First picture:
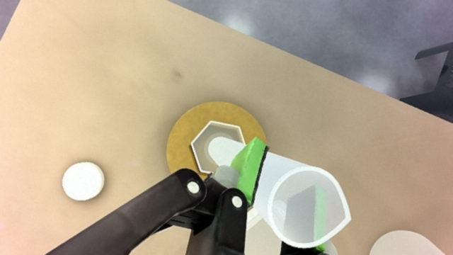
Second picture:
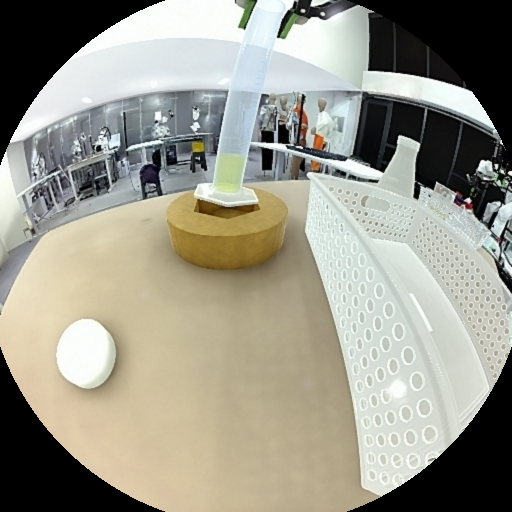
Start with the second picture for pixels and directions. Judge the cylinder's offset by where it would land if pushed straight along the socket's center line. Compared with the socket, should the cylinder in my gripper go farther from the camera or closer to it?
It should go closer to the camera.
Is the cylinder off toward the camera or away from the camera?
away from the camera
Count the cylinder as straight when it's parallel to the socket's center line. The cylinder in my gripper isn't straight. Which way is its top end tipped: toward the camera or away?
Away from the camera.
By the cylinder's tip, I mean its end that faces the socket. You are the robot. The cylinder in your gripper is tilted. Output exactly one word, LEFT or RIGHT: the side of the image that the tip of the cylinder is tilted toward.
LEFT
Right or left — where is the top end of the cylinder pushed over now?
It is pushed over to the right.
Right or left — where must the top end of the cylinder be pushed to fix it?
It must be pushed to the left.
